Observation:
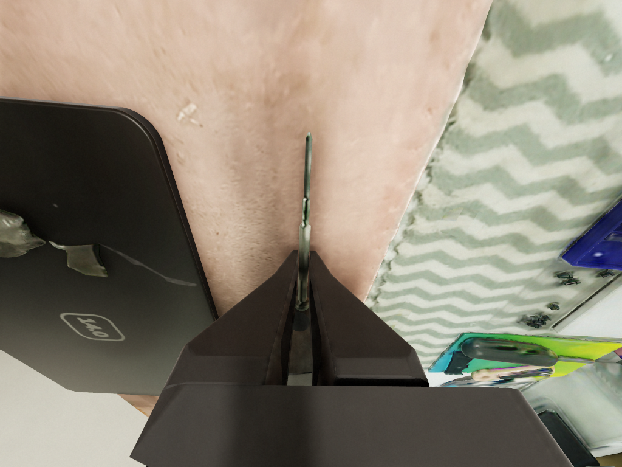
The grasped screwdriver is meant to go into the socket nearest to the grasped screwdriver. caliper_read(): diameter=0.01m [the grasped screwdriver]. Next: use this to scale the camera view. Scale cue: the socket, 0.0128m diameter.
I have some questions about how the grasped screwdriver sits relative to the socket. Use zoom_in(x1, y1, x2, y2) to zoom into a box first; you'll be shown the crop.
zoom_in(260, 250, 360, 350)
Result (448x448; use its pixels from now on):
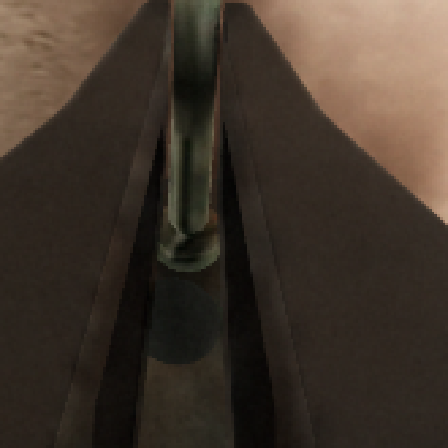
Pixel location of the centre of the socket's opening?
(175, 319)
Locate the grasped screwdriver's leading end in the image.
(187, 246)
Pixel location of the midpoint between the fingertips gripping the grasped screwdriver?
(195, 39)
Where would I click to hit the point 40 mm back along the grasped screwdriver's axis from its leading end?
(196, 27)
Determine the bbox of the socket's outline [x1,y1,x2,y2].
[128, 278, 220, 365]
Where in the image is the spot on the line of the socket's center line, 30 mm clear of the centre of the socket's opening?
(216, 184)
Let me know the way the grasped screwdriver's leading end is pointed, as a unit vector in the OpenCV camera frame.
[-0.05, 0.86, 0.52]
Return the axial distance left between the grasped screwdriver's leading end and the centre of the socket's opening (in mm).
2 mm
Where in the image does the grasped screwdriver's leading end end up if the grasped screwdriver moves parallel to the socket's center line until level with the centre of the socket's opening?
(184, 256)
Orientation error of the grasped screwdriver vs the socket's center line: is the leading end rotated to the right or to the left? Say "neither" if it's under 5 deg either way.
right
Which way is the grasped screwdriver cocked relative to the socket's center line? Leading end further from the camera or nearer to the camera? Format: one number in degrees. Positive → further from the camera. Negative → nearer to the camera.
-4
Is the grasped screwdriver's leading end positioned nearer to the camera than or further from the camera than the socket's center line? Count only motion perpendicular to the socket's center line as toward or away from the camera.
further
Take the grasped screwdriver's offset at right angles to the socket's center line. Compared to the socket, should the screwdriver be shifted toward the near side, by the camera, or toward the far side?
Toward the near side, 10 mm.
